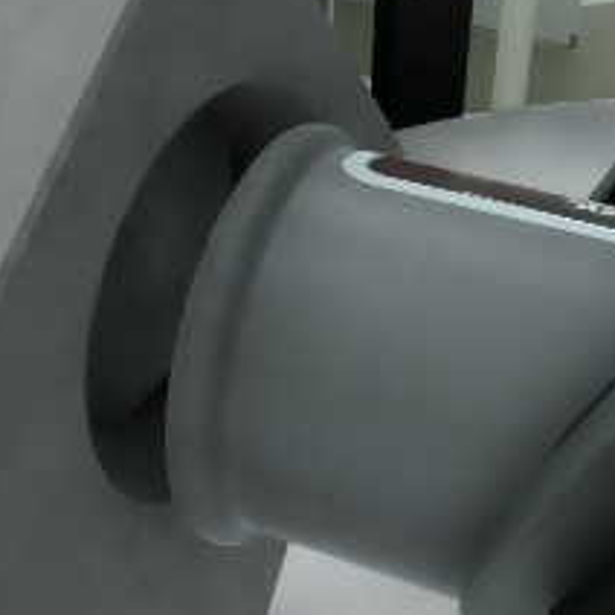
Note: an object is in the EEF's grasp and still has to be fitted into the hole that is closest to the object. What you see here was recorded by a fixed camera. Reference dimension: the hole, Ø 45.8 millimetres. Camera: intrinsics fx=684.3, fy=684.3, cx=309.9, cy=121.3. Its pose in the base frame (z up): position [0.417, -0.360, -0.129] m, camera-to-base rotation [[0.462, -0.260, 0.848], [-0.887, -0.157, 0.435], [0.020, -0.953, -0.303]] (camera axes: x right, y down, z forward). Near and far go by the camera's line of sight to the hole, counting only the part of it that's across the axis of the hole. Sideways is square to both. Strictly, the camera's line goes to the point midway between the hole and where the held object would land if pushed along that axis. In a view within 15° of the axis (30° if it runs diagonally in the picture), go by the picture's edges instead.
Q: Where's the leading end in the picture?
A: (274, 315)
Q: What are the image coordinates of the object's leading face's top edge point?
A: (327, 133)
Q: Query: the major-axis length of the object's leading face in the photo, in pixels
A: 424 px
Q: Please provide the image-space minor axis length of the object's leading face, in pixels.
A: 154 px
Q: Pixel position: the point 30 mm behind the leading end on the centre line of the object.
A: (548, 398)
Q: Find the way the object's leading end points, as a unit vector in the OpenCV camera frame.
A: [-0.91, -0.16, 0.38]
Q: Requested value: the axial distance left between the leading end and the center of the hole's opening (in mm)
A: 3.3 mm
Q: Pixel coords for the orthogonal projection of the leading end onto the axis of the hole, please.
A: (263, 291)
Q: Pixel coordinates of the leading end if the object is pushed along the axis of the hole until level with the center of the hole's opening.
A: (249, 307)
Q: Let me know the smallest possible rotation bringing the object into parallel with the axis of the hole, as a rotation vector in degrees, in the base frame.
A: [-1, 0, -3]
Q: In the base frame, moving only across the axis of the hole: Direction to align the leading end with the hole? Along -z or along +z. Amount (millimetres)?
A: +z, 4.3 mm
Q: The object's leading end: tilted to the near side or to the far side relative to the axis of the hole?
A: near side
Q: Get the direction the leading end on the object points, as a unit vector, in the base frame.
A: [-0.05, 1.00, 0.02]
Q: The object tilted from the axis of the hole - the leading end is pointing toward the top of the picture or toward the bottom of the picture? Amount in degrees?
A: down, 1°
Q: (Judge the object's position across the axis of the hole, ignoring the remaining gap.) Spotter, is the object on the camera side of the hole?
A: No
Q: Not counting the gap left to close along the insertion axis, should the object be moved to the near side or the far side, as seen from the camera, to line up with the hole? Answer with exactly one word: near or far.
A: near
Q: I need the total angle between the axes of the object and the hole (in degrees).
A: 3°
